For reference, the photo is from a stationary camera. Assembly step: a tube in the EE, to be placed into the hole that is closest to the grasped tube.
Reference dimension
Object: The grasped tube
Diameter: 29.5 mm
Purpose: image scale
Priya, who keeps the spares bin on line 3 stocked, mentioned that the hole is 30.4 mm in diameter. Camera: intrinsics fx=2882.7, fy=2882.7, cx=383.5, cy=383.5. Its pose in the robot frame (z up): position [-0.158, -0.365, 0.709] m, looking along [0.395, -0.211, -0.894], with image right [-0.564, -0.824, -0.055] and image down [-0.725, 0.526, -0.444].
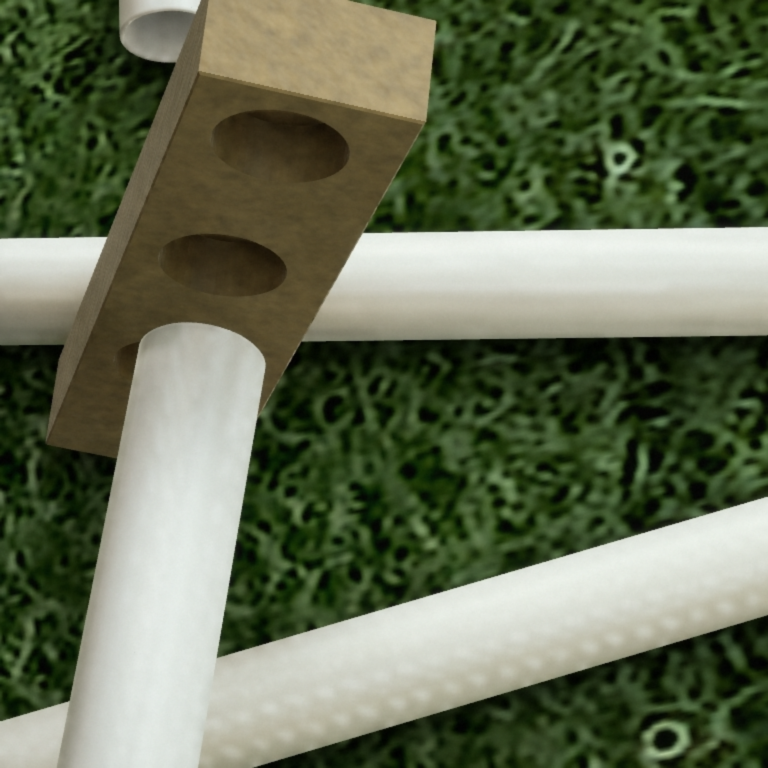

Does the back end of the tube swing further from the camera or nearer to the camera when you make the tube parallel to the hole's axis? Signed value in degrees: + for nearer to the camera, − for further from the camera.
-4.5
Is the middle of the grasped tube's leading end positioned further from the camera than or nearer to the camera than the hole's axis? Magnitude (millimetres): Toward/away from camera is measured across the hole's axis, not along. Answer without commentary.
further, 0.6 mm
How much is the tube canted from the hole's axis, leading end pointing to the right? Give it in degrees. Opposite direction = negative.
2.2
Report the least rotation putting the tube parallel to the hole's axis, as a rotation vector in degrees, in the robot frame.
[-3, -4, 1]
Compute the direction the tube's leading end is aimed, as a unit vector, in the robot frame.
[0.75, -0.66, -0.08]
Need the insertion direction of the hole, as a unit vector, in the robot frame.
[0.77, -0.64, 0.00]
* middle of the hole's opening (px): [222, 265]
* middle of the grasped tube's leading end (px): [202, 356]
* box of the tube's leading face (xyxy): [139, 321, 265, 389]
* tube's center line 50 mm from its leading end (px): [167, 546]
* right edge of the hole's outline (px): [286, 274]
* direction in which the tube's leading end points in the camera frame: [0.12, -0.85, 0.51]
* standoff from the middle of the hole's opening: 23.8 mm
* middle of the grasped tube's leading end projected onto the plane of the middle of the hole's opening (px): [214, 265]
